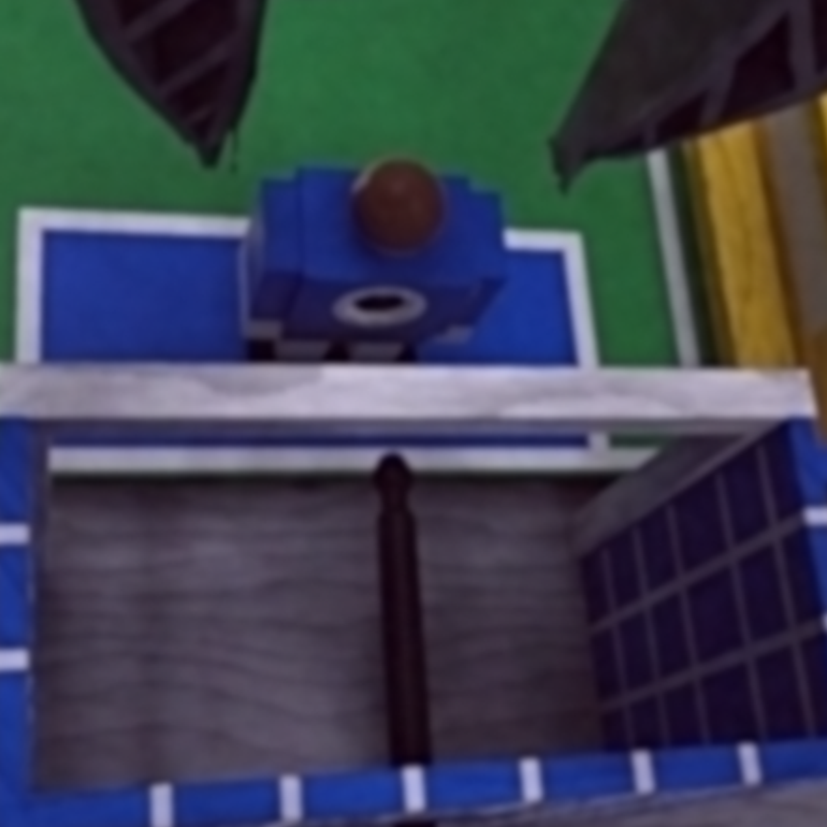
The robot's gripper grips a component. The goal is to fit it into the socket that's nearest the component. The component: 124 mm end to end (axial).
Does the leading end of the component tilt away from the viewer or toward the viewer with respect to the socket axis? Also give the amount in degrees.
Away, 1 deg

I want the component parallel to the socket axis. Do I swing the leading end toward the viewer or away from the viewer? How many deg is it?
Toward, 1 deg

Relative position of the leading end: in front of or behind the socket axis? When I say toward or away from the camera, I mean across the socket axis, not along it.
In front

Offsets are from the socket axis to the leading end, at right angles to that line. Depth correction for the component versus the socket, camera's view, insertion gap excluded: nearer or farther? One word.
farther

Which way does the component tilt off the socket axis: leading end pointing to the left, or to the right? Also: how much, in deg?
Right, 1 deg
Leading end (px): (391, 453)
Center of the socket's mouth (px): (379, 307)
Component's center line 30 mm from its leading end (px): (407, 697)
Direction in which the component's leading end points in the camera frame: [-0.07, -0.93, 0.35]
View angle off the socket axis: 67 deg
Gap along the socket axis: 20.5 mm
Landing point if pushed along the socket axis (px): (379, 302)
